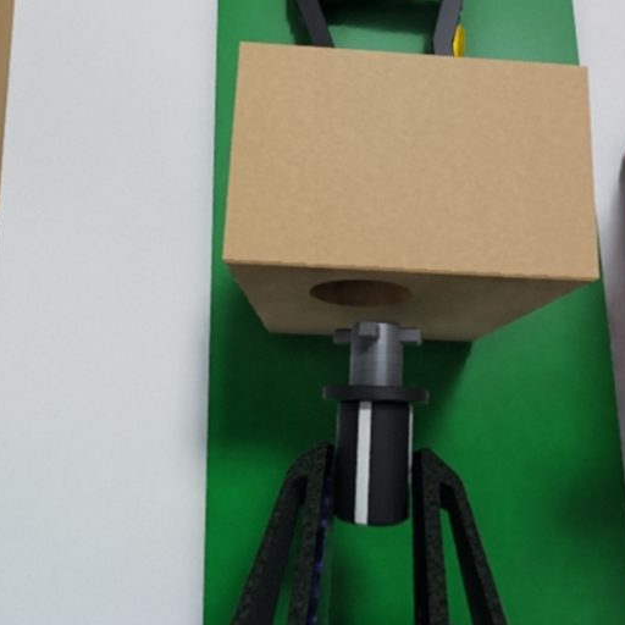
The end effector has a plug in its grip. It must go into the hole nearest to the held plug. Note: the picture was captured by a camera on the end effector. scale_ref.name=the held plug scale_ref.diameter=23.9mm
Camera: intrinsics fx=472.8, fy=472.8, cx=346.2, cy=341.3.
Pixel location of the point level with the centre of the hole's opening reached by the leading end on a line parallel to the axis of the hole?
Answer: (378, 295)
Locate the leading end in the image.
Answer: (377, 324)
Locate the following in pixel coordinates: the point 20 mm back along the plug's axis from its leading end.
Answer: (374, 409)
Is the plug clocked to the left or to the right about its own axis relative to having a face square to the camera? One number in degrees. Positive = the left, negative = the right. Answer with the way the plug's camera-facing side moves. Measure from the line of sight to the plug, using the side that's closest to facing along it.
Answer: -31
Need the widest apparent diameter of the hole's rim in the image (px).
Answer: 104
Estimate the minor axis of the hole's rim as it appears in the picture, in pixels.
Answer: 27
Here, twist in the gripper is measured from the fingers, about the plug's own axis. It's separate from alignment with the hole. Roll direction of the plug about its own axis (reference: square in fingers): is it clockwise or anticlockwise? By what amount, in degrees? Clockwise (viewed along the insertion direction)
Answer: 33 degrees clockwise
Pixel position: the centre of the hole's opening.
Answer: (360, 294)
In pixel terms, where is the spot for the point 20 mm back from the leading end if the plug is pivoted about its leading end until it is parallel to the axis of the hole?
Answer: (375, 409)
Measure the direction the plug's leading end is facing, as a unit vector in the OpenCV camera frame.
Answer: [0.04, -0.99, 0.15]
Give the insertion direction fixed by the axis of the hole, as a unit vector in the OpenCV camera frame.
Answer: [0.04, -0.99, 0.16]
